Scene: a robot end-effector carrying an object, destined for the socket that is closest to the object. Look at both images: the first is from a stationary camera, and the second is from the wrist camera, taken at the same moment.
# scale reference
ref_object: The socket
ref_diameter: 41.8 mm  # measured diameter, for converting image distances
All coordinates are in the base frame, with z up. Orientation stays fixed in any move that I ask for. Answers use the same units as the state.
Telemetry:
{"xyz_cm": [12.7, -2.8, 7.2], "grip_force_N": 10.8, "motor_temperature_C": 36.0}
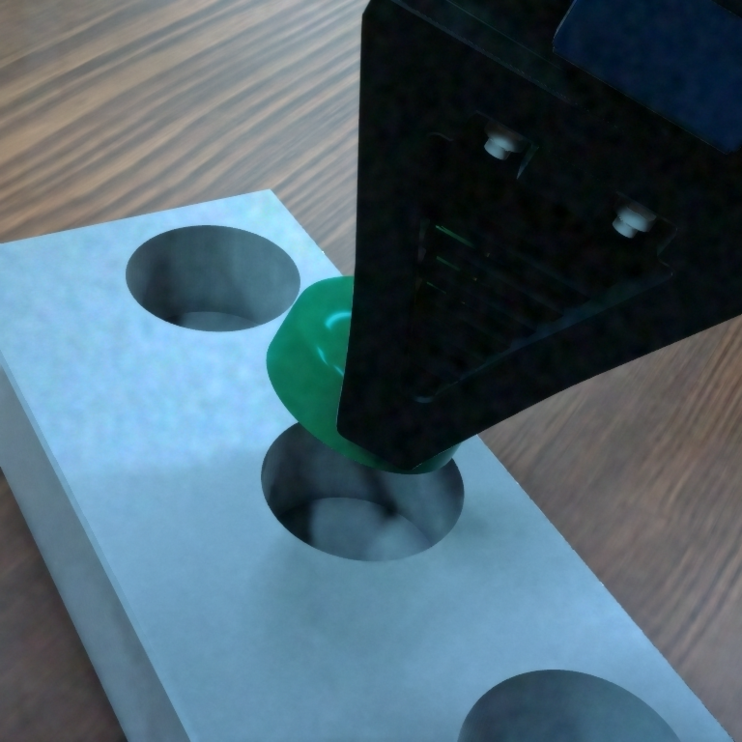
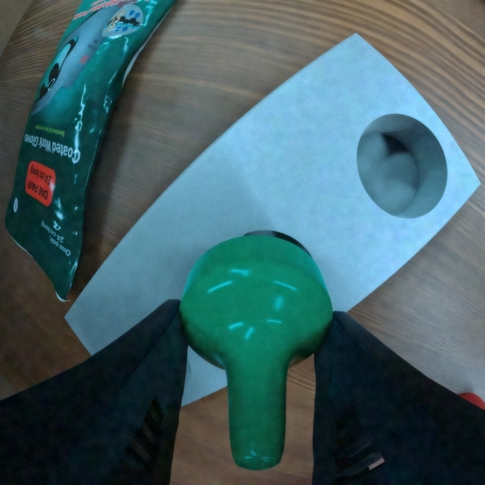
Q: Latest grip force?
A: 10.8 N
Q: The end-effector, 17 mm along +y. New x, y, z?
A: [12.7, -1.1, 7.2]
